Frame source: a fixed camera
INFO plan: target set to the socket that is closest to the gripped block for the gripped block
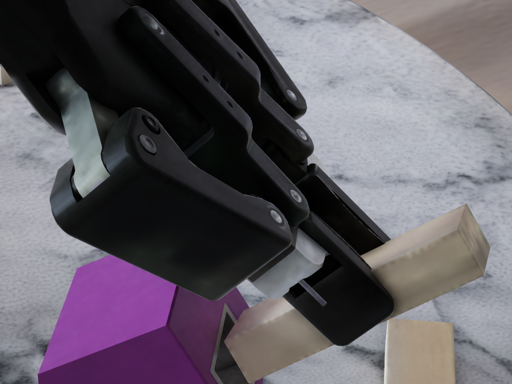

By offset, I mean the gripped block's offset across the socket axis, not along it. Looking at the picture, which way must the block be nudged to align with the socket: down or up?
Down

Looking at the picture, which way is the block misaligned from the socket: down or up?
Up

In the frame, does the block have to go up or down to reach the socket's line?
It has to go down in the frame.

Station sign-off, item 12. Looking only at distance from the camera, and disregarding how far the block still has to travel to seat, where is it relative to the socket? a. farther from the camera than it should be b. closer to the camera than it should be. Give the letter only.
b

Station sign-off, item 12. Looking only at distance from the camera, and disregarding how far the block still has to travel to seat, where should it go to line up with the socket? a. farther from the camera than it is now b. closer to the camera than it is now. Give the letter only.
a

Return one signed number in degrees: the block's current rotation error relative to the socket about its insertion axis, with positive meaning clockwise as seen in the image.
16

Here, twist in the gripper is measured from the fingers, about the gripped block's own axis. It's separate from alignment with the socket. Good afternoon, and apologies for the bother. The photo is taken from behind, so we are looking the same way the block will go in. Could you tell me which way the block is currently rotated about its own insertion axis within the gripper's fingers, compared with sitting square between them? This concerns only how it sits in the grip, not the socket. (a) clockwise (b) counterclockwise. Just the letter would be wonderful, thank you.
a

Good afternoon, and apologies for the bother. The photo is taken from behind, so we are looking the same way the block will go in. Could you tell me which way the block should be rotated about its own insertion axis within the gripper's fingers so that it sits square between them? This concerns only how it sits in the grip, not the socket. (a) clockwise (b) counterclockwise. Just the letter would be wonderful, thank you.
b

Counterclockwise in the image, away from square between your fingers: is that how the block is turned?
No

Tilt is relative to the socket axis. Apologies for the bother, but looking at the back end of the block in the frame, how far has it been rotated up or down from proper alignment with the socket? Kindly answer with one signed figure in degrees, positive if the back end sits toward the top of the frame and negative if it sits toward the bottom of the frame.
+5°
